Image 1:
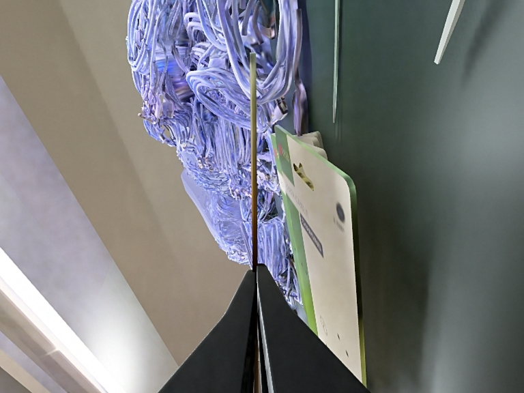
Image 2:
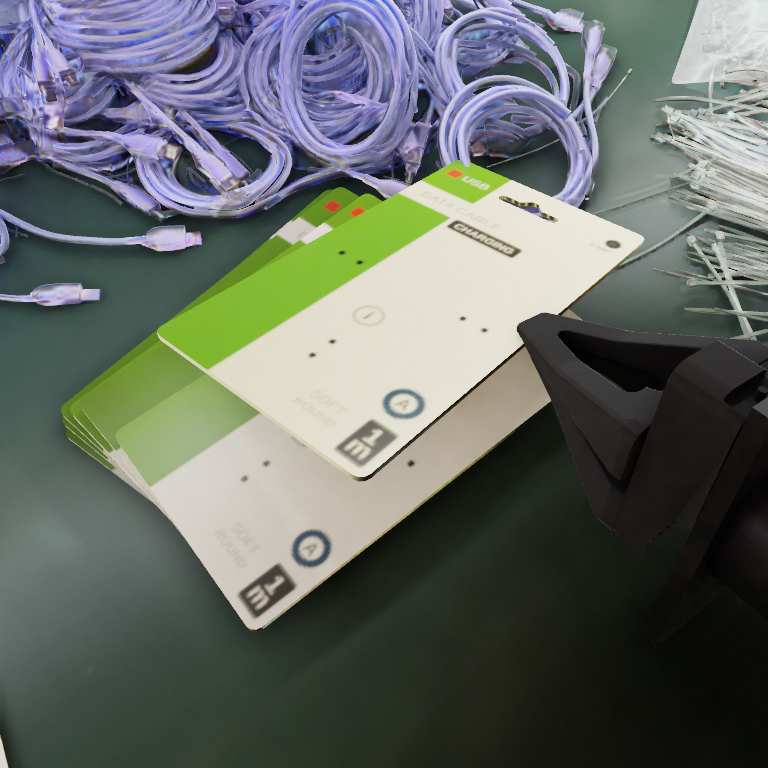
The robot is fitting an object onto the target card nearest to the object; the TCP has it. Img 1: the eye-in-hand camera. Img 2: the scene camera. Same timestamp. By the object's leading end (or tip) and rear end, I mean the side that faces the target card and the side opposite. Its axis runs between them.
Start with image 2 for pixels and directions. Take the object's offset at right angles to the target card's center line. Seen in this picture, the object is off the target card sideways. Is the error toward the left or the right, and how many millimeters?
Toward the right, 21 mm
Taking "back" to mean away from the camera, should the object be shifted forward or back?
forward
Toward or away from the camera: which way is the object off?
Away from the camera
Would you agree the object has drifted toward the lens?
No
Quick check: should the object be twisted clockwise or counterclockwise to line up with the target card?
clockwise
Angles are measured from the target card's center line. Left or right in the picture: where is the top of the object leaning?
Right
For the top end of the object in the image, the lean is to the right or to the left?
right
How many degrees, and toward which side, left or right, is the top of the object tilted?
3 degrees, right
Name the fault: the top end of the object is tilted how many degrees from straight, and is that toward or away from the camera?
14 degrees away from the camera
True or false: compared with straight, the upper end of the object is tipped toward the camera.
False
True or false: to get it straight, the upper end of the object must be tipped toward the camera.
True
